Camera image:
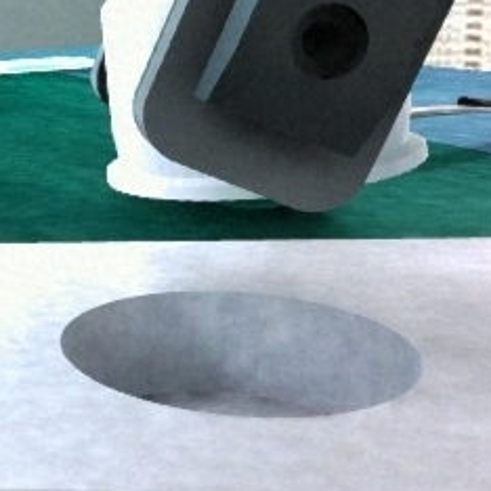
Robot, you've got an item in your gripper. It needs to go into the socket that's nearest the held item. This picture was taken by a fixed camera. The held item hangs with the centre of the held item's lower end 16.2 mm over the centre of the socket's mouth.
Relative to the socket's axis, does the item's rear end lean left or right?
Left

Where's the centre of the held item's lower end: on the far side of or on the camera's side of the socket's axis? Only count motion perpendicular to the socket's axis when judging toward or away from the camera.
Far side

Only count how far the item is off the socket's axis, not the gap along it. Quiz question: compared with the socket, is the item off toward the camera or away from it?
Away from it
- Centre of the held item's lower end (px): [258, 165]
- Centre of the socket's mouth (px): [231, 343]
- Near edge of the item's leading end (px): [260, 198]
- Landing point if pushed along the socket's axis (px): [256, 298]
